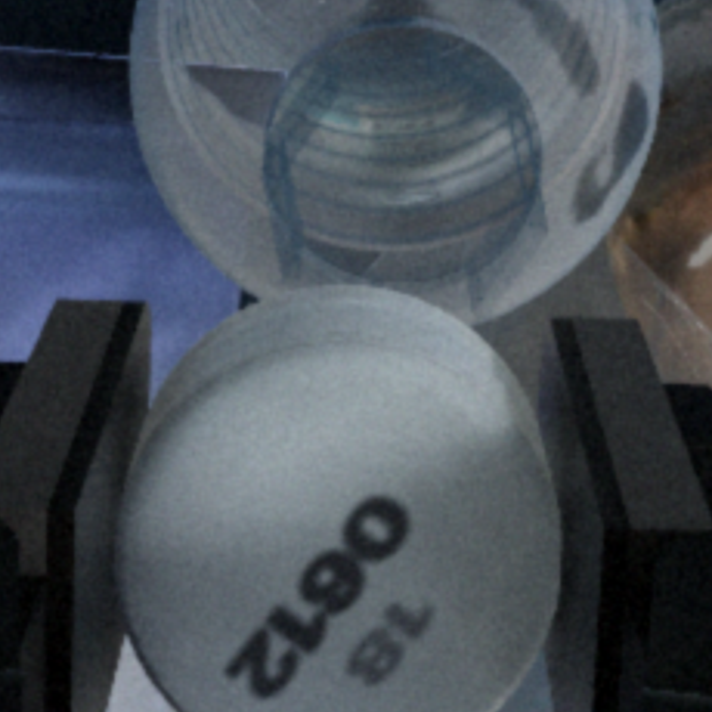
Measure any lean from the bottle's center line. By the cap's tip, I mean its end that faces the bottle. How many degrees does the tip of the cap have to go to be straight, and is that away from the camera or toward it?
5°, toward the camera
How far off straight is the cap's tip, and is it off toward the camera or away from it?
5°, away from the camera
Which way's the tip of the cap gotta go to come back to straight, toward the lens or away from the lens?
Toward
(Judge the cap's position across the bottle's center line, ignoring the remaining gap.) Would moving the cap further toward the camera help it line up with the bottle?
Yes
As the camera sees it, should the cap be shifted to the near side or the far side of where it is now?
the near side
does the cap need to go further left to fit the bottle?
no
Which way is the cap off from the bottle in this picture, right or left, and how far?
Left, 6 mm
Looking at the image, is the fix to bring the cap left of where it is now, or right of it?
The fix is to bring it right.
